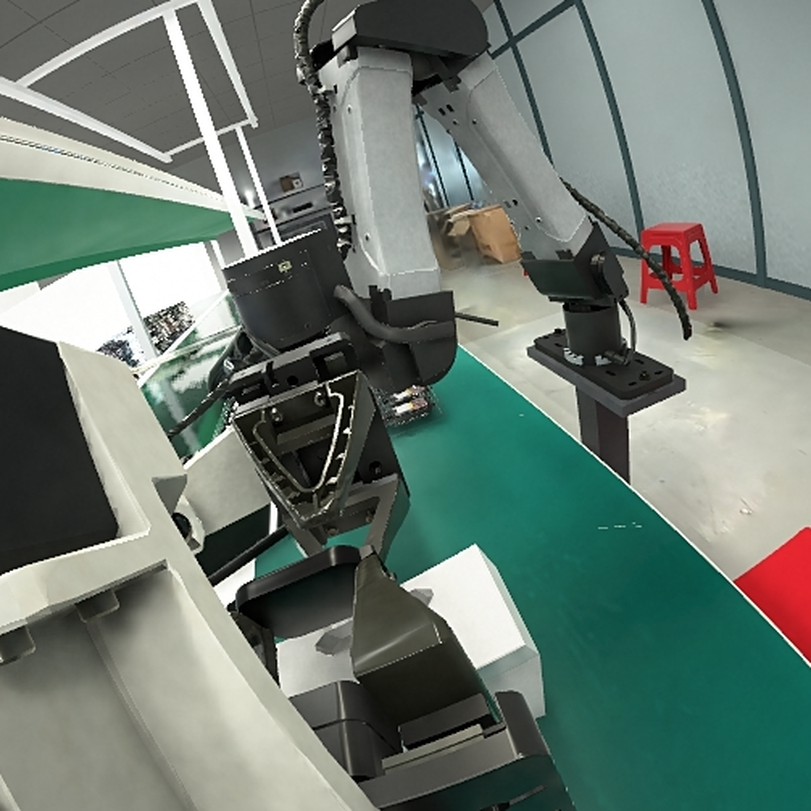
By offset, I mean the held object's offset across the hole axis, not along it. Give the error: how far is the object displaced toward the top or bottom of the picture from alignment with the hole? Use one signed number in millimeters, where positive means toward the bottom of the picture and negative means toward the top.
+2.5 mm

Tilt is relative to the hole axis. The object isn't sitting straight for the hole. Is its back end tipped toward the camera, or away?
Toward

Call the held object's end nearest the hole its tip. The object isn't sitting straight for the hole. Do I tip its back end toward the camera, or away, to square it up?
Away

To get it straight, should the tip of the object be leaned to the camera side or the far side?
Lean it 3° to the camera side.

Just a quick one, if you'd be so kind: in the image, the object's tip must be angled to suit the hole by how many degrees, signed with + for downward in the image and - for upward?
-8°

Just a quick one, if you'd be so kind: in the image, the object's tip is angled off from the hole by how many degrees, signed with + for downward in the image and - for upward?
+8°
